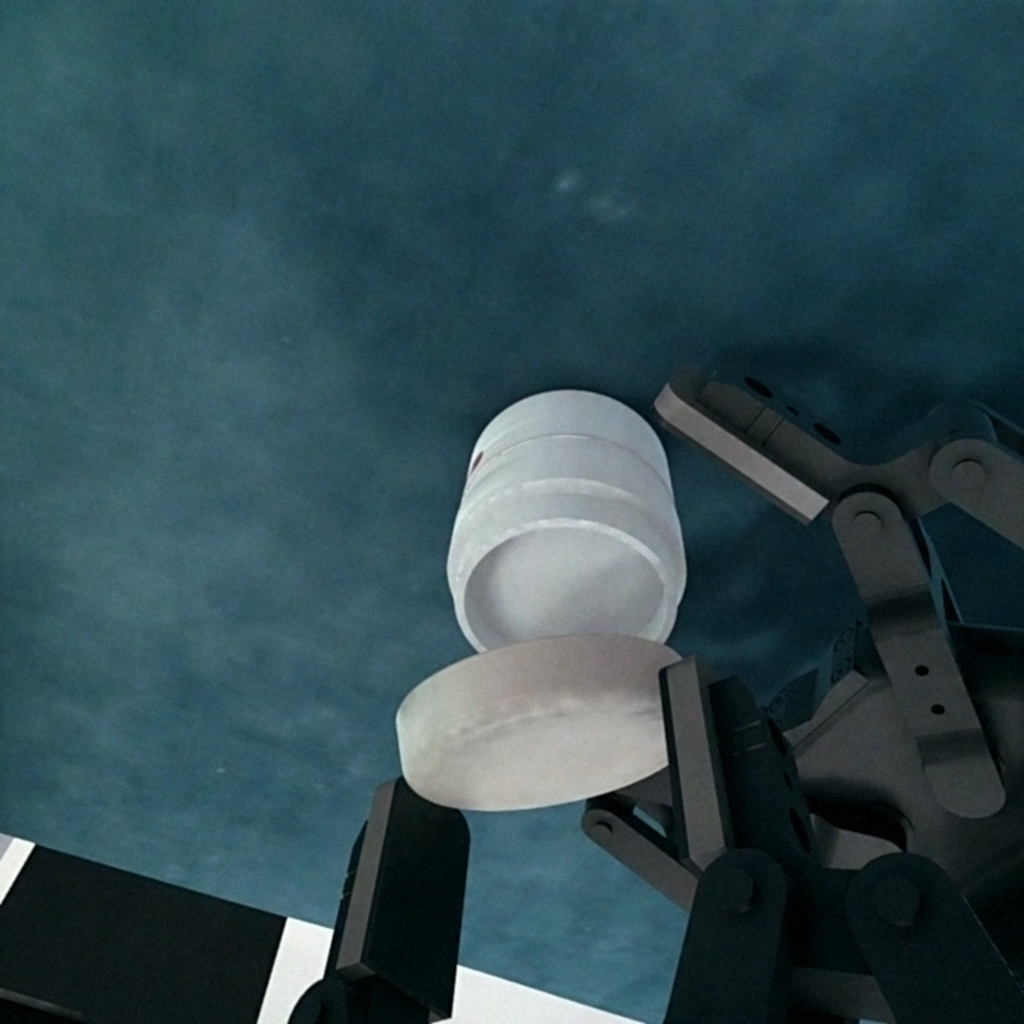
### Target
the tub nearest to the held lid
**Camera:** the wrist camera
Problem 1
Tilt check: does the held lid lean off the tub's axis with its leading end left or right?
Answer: Left

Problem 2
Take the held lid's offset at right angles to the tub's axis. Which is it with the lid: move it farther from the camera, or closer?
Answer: Move it closer to the camera, 9.3 mm.

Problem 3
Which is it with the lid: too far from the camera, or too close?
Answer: Too far from the camera, 9.3 mm.

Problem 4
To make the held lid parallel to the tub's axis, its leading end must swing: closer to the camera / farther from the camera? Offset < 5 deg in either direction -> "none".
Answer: Farther

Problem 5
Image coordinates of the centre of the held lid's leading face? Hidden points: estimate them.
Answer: [542, 701]

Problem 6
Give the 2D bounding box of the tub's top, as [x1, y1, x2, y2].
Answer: [455, 519, 675, 684]

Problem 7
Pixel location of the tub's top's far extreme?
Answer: [561, 685]

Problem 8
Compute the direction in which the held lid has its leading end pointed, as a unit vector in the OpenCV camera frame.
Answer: [-0.16, -0.81, 0.57]

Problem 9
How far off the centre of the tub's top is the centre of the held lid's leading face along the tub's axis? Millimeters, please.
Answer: 16.1 mm

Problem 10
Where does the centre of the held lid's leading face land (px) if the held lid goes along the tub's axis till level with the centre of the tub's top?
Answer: [545, 641]
